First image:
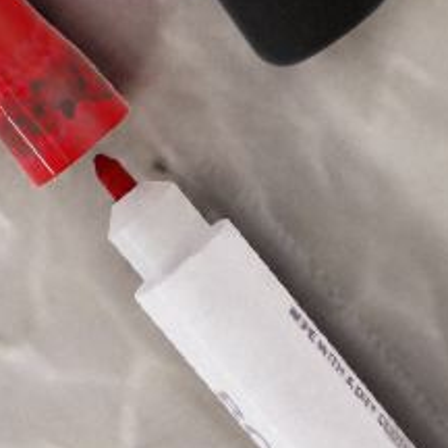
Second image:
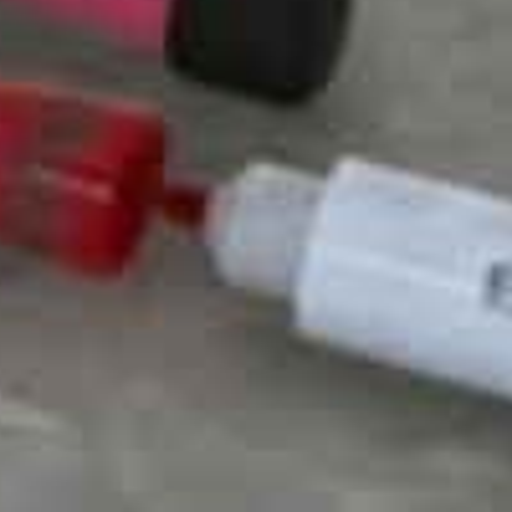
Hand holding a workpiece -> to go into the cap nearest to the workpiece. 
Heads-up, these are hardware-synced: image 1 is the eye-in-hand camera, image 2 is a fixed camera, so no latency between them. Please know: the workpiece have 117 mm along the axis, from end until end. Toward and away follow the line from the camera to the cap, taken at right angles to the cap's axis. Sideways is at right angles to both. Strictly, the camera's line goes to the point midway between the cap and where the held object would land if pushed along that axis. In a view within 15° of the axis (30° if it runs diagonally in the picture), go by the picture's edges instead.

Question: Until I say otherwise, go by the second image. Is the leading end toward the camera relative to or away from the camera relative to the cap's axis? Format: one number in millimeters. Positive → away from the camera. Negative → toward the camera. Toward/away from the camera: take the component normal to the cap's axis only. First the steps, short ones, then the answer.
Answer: The second image: leading end at (153, 196), cap at (135, 198)
The first image: leading end at (95, 154), cap at (84, 148)
Let g be the gap along the axis, d the offset away from the second image's camera, and s the offset downward in the second image
s ≈ -0.6 mm
In the second image it looks 1.3 mm out along the axis: 0.96 g + 0.29 d = 1.3
In the first image it looks 0.5 mm across the axis (right is positive): 0.96 d - 0.27 s = 0.5
Solving: g = 1.2 mm, d = 0.4 mm
Answer: 0.4
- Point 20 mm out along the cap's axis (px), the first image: (196, 283)
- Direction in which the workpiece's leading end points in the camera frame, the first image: [-0.63, -0.76, -0.13]
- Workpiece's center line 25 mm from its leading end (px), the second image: (441, 278)
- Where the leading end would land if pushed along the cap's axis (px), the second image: (139, 192)
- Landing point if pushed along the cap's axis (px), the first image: (88, 146)
